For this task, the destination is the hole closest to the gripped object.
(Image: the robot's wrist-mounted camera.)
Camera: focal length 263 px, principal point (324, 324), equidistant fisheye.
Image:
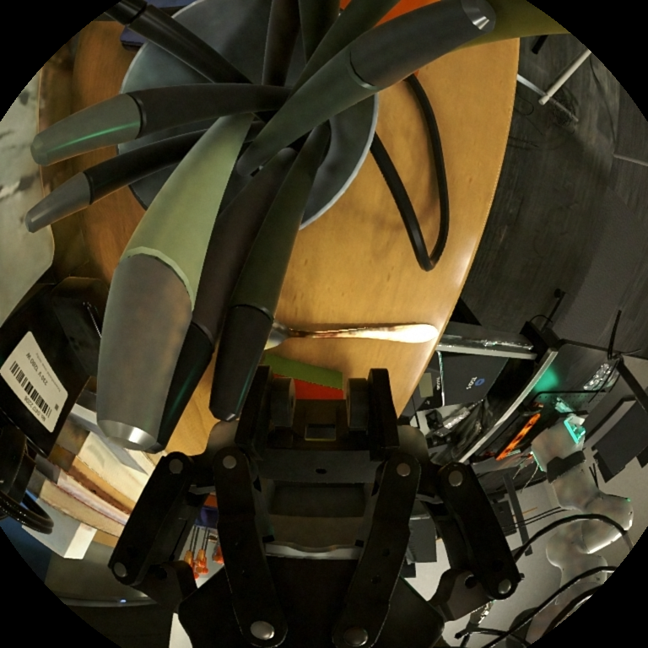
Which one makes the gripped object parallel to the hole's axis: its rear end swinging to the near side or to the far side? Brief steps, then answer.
If it were straight, the gripped object would be seen about 26° from end-on
It's seen about 34° from end-on
Its rear end leans 34 - 26 = 8° to the far side, so its leading end points to the near side
=> Near side
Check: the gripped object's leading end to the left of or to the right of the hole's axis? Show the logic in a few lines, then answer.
Leading end at (321, 458), hole at (318, 495)
Gap along the axis ≈ 58.1 mm
Pushed straight in, it lands at (322, 489)
Its miss has a component of 4.8 px right
Scale that way ≈ 1.36 px/mm
Offset = 4.8 / 1.36 = 3.5 mm
=> Right
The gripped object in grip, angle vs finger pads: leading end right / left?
Right
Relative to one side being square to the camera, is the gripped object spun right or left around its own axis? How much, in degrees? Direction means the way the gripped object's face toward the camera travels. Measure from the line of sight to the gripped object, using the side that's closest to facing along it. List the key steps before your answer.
Across its leading end, its midline runs from (255, 454) to (388, 455)
Square to the camera, that would run from (254, 457) to (388, 453)
So it's rolled about 3° left
=> Left, 3°
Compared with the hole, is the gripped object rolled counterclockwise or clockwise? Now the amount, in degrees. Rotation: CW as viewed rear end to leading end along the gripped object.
0°
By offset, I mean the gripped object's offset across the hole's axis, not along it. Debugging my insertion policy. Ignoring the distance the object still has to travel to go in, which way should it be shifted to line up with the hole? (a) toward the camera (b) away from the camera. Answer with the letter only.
a
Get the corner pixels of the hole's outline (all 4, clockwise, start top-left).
(268, 472), (368, 473), (372, 516), (263, 514)
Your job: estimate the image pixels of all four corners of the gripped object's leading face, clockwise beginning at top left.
(260, 432), (384, 433), (393, 481), (249, 479)
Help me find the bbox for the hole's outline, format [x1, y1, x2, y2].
[263, 472, 372, 516]
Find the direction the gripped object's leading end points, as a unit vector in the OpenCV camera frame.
[0.01, 0.90, 0.45]
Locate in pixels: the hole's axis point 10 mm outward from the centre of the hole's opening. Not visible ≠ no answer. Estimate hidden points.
(317, 491)
